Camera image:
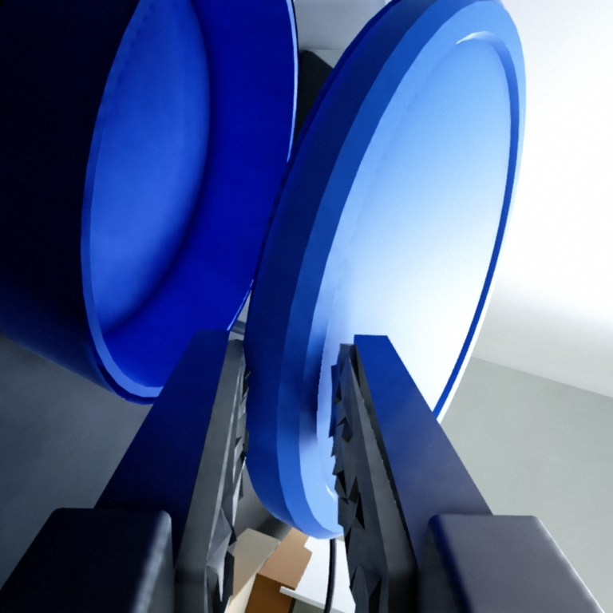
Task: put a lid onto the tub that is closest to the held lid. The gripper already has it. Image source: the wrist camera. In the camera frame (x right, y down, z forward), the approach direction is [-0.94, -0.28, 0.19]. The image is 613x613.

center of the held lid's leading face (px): (397, 271)
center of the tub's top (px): (221, 184)
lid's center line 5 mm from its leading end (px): (421, 278)
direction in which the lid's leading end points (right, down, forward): [-0.83, -0.28, 0.47]
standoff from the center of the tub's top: 39 mm
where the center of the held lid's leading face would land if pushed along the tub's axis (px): (212, 221)
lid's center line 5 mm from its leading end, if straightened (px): (423, 278)

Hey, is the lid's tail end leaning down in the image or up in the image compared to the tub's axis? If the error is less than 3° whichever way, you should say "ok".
ok

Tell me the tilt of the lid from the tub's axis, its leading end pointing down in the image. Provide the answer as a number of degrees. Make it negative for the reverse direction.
0

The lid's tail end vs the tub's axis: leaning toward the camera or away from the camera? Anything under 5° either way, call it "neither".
toward

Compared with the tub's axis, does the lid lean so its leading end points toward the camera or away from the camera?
away
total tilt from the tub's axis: 17°
